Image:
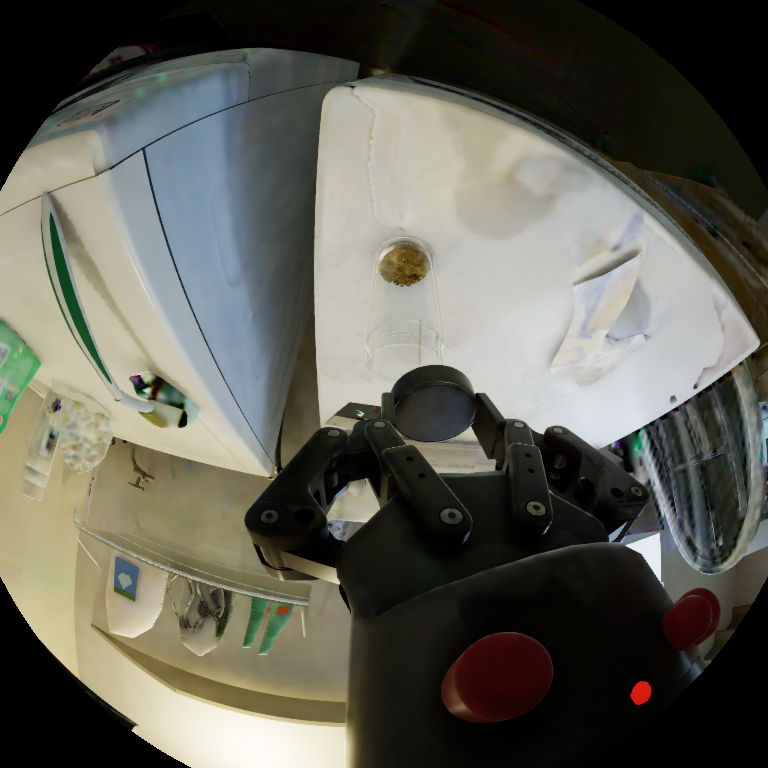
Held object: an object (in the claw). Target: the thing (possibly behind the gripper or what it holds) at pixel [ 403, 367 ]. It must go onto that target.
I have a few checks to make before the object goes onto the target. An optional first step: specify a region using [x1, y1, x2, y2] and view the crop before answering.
[330, 300, 520, 490]
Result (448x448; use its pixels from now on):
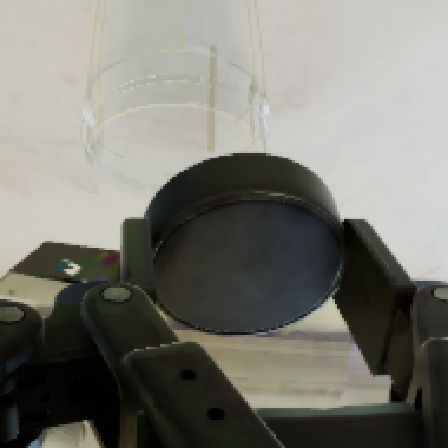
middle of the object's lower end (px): (240, 231)
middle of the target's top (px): (174, 158)
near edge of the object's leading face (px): (240, 151)
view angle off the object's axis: 44°
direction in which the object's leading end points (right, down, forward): [0.01, -0.65, 0.76]
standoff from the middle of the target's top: 12.7 mm
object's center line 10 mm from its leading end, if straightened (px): (241, 268)
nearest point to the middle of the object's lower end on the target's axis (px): (172, 203)
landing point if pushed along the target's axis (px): (239, 188)

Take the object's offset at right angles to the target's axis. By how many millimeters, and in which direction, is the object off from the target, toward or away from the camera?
14.3 mm away from the camera

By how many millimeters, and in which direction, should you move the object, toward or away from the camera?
14.3 mm toward the camera

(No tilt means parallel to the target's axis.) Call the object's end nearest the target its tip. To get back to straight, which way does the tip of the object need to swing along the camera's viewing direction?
Toward the camera

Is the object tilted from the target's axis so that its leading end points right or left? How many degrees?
left, 5°

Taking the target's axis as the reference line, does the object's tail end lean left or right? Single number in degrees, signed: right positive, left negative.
5

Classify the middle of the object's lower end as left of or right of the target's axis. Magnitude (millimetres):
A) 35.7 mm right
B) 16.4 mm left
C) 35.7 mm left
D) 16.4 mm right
D

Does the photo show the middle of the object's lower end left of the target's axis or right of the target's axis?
right
